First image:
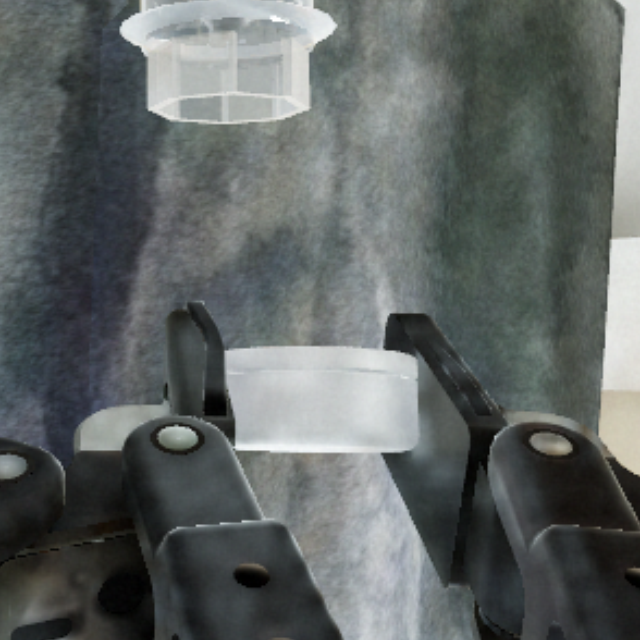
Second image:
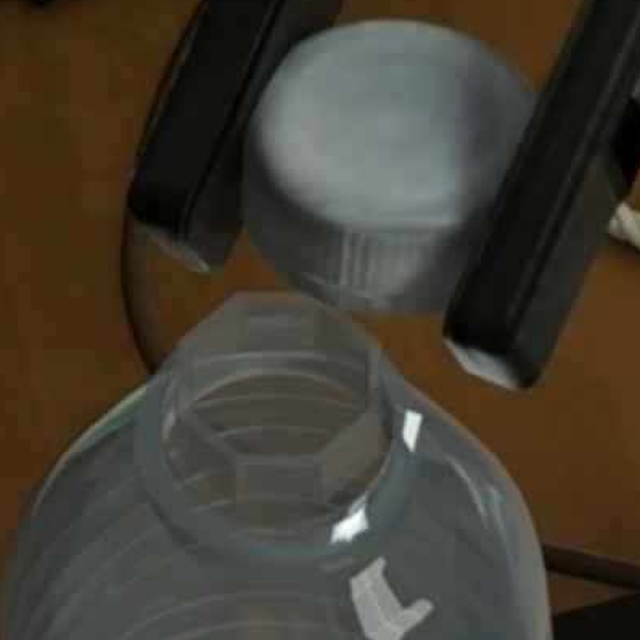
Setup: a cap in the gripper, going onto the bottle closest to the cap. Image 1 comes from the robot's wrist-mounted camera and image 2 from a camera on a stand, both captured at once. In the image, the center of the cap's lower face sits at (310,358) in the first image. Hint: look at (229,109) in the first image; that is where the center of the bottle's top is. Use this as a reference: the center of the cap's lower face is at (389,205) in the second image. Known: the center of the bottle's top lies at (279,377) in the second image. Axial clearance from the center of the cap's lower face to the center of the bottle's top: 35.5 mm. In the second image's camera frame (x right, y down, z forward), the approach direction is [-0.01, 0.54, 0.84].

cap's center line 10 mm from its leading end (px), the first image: (311,432)
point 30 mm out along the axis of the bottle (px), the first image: (232,318)
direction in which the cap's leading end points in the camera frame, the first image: [0.02, -0.96, 0.28]
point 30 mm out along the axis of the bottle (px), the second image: (281,213)
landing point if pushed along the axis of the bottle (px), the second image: (378,401)
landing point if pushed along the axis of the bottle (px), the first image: (304,107)

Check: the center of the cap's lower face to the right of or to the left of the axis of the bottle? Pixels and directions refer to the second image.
right

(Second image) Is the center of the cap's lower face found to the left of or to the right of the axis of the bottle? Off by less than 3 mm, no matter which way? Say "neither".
right

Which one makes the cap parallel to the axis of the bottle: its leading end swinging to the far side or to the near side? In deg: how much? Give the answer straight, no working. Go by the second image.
far side, 7.1°

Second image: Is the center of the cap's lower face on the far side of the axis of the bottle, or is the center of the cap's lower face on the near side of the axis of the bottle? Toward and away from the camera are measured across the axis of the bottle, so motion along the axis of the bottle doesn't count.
near side

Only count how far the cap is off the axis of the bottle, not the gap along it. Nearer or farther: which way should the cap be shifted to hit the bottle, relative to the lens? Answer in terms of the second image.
Farther

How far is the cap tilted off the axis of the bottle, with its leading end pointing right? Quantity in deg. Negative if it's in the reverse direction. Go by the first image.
0.8

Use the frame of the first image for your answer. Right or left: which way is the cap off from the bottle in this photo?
It's off to the right.

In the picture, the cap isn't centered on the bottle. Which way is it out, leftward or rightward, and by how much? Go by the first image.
Rightward, 10.7 mm
